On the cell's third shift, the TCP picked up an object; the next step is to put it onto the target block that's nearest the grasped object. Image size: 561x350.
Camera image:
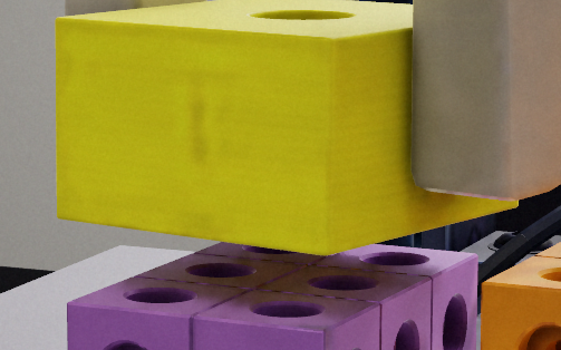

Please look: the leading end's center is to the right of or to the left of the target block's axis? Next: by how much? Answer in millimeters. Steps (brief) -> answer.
Leading end at (291, 213), target block at (281, 276)
Gap along the axis ≈ 9.3 mm
Pushed straight on, it lands at (291, 273)
Its miss has a component of 9.6 px to the right
Scale that way ≈ 6.62 px/mm
Offset = 9.6 / 6.62 = 1.5 mm
Answer: 1.5 mm right

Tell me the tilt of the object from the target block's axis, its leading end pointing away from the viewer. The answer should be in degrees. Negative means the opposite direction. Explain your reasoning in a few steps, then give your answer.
Leading end at (291, 213)
30 mm back along its center line: (292, 14)
If it were straight, that would be at (291, 14)
The difference has a component of 0.3 px away from the viewer
At about 0.7 px/mm, that's 0.3 / 0.7 = 0.4 mm
Its tail end leans asin(0.4 / 30) = 1° that way, so its leading end points toward the viewer
Answer: -1

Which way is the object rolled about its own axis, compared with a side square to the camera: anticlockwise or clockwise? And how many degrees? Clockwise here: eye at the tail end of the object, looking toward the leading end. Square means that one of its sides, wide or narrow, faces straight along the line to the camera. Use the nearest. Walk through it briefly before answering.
Across its leading end, its midline runs from (164, 196) to (428, 230)
Square to the camera, that would run from (129, 211) to (454, 214)
So it's rolled about 36° clockwise
Answer: 36° clockwise

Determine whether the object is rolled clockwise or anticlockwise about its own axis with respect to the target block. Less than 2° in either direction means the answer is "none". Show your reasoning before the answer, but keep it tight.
Across its leading end, its midline runs from (164, 196) to (428, 230)
Matched to the target block, that would run from (148, 200) to (442, 226)
So it's rolled about 11° clockwise
Answer: Clockwise

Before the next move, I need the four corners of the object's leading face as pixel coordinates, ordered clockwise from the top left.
(54, 219), (262, 176), (520, 207), (325, 257)

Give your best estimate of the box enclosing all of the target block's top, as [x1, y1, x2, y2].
[63, 231, 481, 330]

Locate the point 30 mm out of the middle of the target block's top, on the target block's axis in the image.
(281, 78)

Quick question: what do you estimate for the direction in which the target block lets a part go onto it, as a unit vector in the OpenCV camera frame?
[0.01, 0.98, 0.20]

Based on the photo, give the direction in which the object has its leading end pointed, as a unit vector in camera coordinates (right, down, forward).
[0.00, 0.98, 0.18]
